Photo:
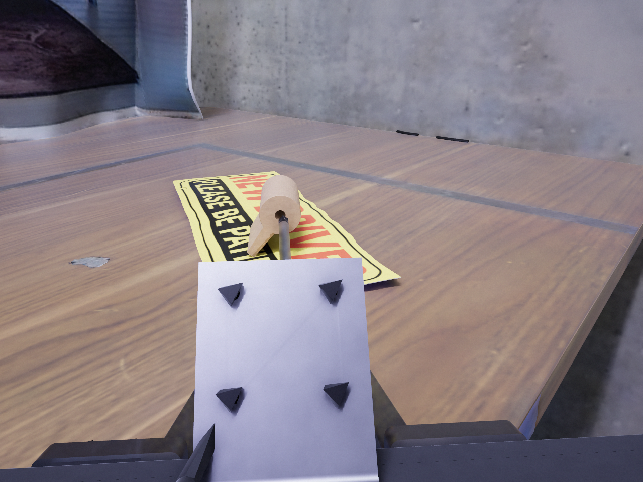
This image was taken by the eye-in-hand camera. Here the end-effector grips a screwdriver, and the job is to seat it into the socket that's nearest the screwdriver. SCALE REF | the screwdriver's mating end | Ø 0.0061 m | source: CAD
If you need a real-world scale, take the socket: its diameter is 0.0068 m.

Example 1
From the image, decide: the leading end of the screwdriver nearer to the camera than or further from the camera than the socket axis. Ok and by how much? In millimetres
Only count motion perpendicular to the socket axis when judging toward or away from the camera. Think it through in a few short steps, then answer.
Leading end at (283, 216), socket at (280, 215)
Gap along the axis ≈ 2.5 mm
Pushed straight in, it lands at (283, 215)
Its miss has a component of 0.2 px nearer to the camera
Scale that way ≈ 1.52 px/mm
Offset = 0.2 / 1.52 = 0.1 mm
So: Nearer, 0.1 mm
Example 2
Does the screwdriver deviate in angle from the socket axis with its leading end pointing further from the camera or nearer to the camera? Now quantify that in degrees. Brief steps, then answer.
If it were straight, the screwdriver would be seen about 20° from end-on
It's seen about 23° from end-on
Its back end leans 23 - 20 = 3° further from the camera, so its leading end points nearer to the camera
So: Nearer, 3°
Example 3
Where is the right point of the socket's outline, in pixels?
(285, 215)
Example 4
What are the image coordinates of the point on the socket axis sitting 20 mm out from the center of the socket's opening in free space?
(280, 227)
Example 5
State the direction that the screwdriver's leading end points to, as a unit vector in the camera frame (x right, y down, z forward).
[-0.08, -0.43, 0.90]
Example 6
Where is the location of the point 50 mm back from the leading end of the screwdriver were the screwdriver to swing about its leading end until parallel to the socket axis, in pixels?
(283, 249)
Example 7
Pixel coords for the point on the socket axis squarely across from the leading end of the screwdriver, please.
(280, 216)
